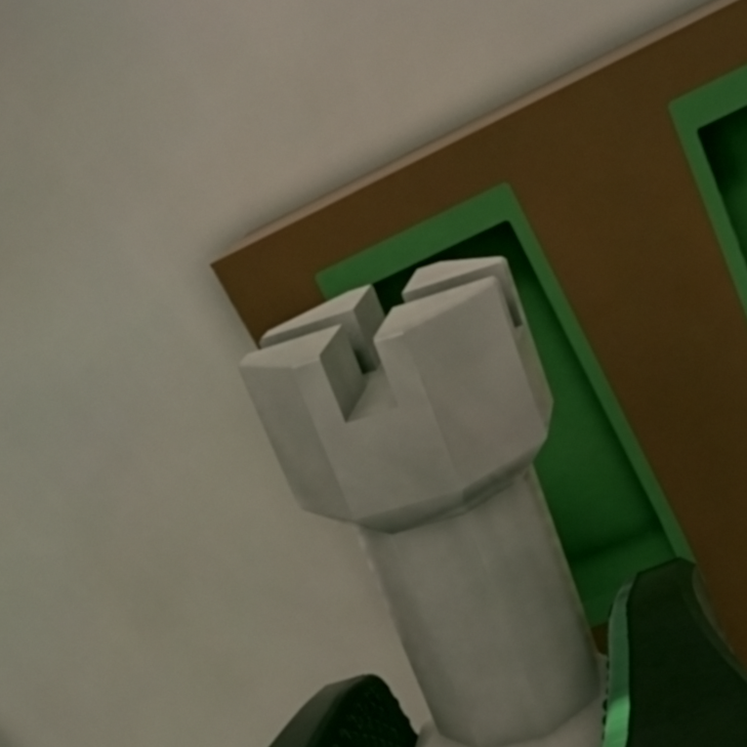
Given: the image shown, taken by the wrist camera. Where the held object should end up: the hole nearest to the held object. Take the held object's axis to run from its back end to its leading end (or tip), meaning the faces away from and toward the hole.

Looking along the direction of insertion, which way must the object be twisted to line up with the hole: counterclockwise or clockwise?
counterclockwise

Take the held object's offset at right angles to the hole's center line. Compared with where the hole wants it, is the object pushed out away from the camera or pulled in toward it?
Pulled in
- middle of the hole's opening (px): (513, 438)
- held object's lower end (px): (486, 515)
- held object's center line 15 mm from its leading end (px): (466, 593)
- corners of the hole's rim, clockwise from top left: (333, 302), (517, 214), (680, 564), (510, 630)
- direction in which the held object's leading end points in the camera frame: [0.09, -0.45, 0.89]
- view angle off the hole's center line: 21°

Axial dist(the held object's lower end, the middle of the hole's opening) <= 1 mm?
no
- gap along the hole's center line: 39.6 mm
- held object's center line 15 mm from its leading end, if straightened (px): (467, 593)
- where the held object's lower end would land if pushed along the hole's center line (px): (522, 376)
